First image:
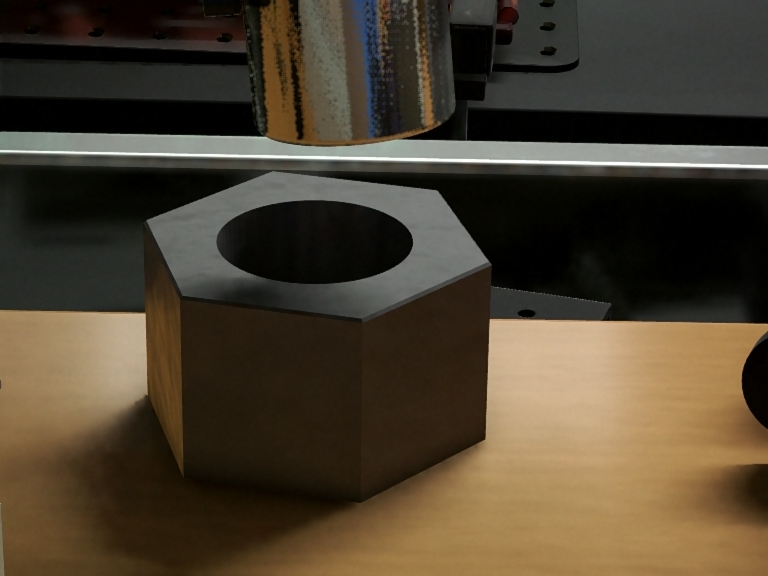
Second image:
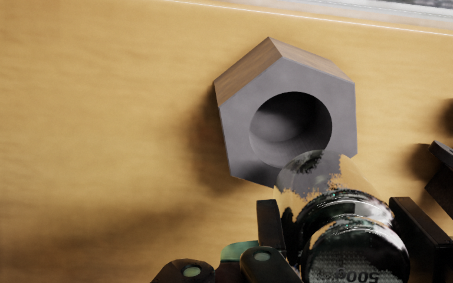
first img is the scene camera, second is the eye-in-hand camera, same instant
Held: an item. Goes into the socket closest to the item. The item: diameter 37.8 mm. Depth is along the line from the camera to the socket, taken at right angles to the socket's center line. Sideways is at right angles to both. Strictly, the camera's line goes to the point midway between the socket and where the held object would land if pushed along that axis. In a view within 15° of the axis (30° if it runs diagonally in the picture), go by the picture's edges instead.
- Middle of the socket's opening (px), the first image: (314, 240)
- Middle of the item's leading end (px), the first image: (355, 120)
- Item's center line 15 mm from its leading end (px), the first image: (348, 42)
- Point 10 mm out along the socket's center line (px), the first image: (315, 194)
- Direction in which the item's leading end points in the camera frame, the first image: [0.08, 0.94, 0.32]
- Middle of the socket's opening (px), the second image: (290, 131)
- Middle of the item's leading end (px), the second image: (318, 192)
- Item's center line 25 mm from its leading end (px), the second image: (331, 220)
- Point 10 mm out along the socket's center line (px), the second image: (295, 140)
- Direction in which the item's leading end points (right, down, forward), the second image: [0.01, -0.29, 0.96]
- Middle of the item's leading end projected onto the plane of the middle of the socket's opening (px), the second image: (301, 157)
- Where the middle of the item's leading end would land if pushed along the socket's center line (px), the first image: (353, 269)

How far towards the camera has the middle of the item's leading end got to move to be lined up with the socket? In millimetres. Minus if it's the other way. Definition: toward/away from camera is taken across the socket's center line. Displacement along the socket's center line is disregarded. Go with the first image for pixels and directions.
-13.0

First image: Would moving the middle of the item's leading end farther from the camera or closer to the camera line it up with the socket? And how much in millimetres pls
13.0 mm farther

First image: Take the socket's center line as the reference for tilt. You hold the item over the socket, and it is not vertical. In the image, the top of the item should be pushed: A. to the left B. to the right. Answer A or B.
B

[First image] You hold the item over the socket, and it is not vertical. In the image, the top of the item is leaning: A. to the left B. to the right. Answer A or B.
A

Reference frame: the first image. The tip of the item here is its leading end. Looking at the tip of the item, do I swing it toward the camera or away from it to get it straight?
Away

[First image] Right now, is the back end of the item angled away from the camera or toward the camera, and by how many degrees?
Away from the camera, 8 degrees

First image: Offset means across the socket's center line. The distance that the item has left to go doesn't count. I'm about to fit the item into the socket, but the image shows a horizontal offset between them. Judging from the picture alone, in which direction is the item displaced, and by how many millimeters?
Right, 7.6 mm.

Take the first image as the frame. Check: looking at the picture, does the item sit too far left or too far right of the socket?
Too far right
